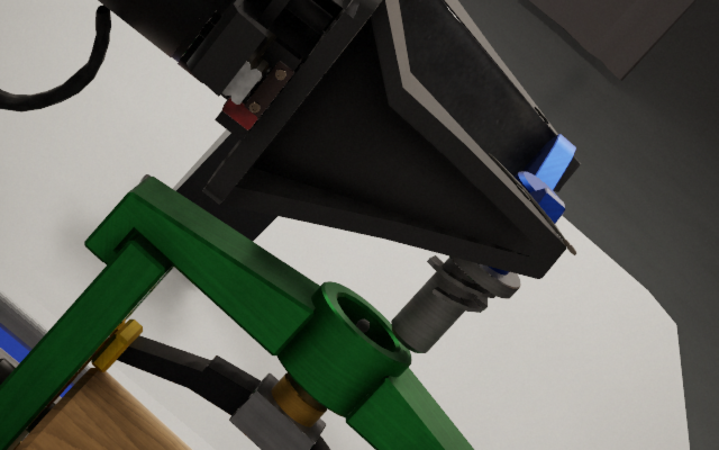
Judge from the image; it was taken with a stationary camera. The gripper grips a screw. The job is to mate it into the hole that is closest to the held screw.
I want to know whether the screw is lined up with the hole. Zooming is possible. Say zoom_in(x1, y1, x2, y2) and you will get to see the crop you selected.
zoom_in(270, 190, 530, 450)
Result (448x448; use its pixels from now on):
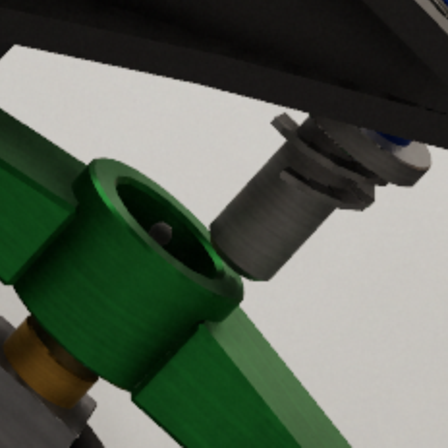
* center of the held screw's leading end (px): (233, 258)
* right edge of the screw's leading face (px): (264, 286)
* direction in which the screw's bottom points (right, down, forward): [-0.64, 0.71, 0.28]
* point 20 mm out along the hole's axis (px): (260, 130)
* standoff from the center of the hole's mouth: 2.9 mm
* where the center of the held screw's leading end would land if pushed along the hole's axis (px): (220, 272)
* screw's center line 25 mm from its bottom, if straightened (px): (347, 136)

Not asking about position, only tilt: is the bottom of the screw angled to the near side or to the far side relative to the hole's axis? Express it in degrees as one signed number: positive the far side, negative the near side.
2
